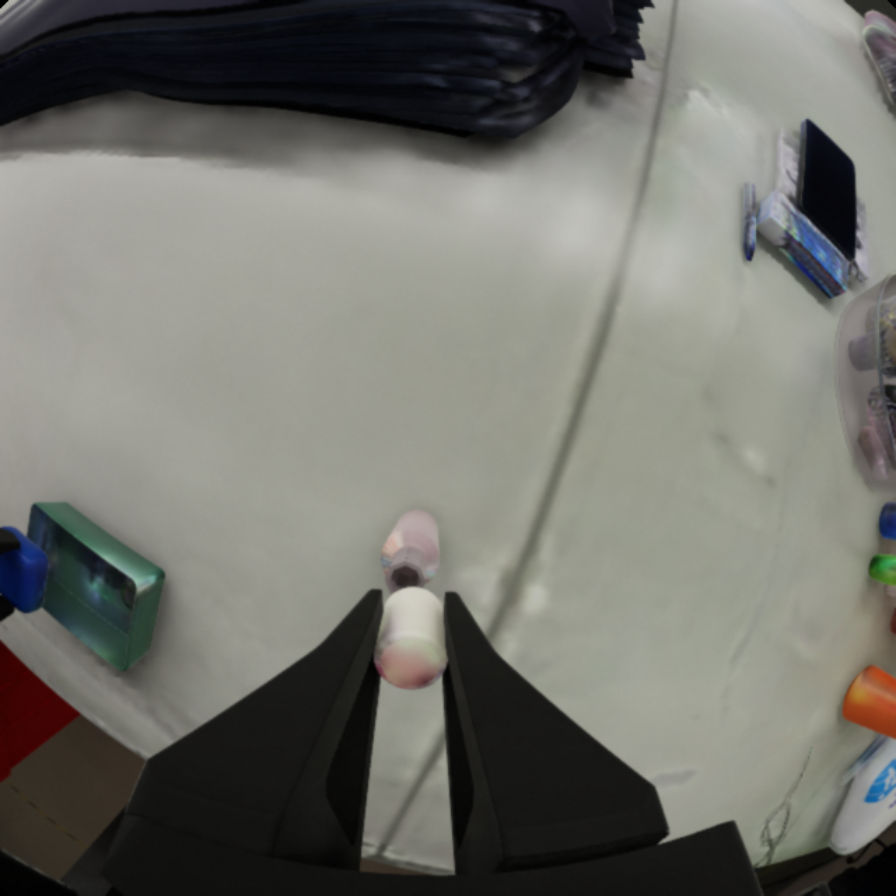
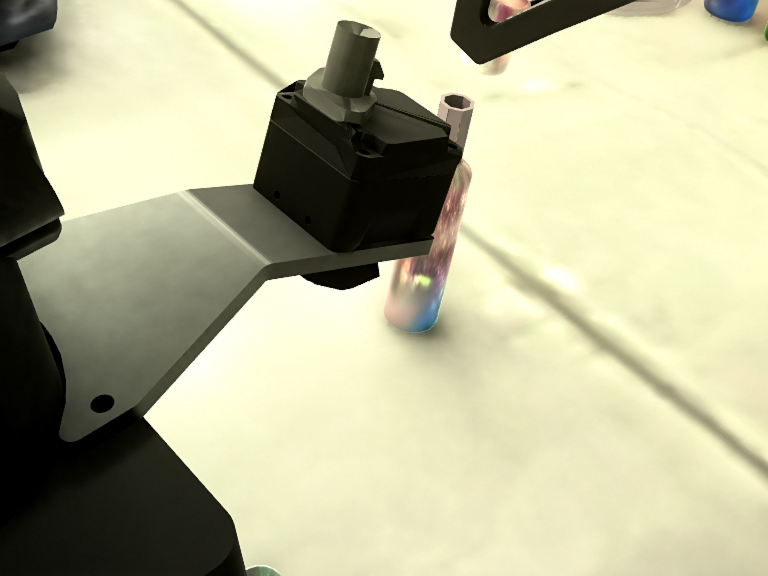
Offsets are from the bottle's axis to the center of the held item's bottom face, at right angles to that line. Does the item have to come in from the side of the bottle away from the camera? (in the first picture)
Yes
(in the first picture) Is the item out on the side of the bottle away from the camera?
Yes
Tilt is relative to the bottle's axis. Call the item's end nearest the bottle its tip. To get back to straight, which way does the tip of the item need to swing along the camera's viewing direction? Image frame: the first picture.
Away from the camera
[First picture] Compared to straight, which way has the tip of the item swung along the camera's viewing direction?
Toward the camera
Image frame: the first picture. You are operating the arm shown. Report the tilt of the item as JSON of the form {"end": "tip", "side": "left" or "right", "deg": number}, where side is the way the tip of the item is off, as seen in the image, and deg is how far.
{"end": "tip", "side": "left", "deg": 2}
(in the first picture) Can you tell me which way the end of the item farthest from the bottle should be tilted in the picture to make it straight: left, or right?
Left
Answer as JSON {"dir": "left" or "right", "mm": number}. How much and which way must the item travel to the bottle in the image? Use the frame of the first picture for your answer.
{"dir": "left", "mm": 4.0}
